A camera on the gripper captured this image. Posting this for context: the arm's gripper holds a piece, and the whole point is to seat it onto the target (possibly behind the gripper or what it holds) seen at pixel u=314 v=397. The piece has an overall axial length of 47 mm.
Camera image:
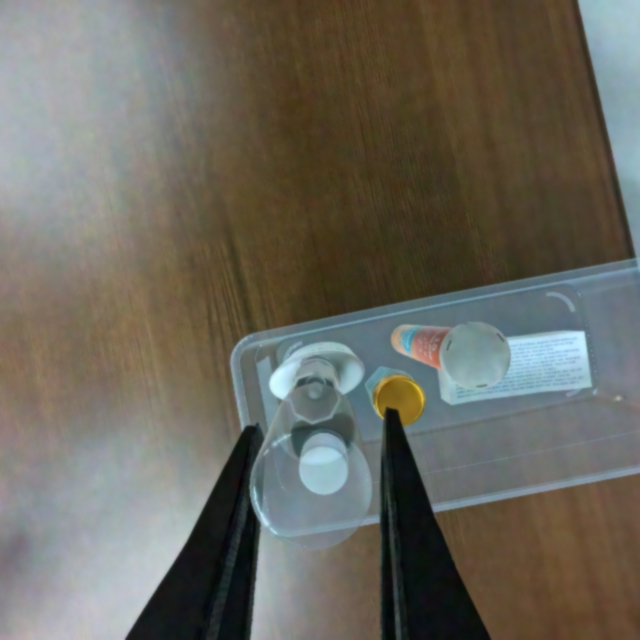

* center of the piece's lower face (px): [315, 424]
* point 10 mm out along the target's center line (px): [313, 403]
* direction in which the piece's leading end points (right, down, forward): [0.01, 0.00, 1.00]
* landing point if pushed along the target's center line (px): [317, 403]
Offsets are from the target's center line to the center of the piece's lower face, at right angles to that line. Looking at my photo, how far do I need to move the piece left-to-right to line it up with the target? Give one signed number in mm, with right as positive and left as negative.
-2 mm
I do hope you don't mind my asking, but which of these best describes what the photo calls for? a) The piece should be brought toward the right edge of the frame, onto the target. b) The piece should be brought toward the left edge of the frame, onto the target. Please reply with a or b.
b
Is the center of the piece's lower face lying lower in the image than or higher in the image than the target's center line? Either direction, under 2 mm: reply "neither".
lower
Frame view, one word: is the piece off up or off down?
down
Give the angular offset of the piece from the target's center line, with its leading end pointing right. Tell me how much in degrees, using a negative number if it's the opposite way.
0
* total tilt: 0°
